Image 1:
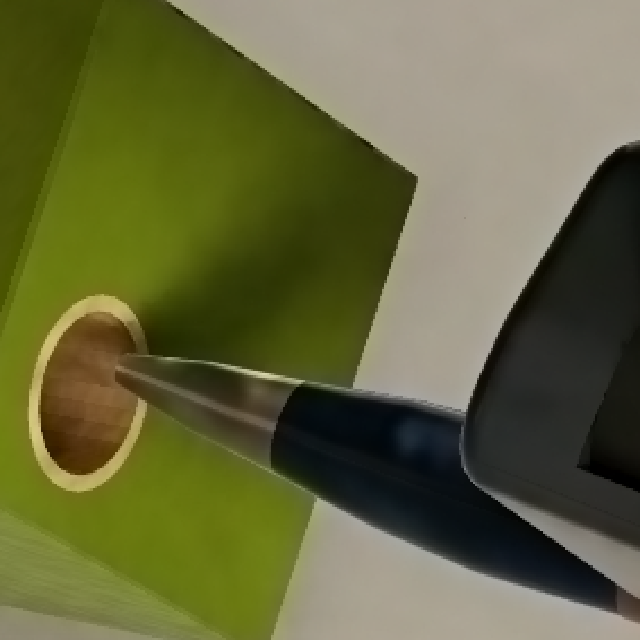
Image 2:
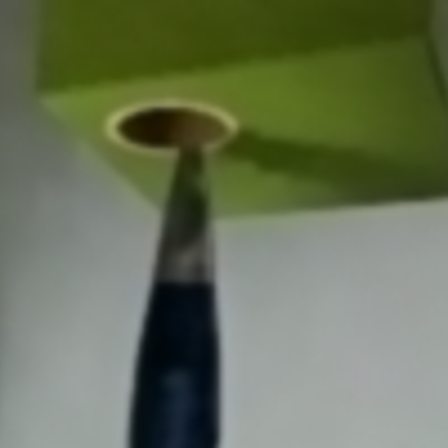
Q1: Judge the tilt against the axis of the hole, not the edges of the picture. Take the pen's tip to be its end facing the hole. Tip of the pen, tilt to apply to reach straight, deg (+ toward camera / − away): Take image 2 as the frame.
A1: -15°
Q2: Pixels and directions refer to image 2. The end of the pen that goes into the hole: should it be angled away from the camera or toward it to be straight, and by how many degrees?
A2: Away from the camera, 15°
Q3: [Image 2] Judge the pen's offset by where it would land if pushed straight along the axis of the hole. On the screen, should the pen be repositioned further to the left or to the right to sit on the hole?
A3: It should be repositioned further to the left.
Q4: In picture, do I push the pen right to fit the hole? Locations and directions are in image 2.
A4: No
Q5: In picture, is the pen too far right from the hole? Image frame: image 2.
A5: Yes
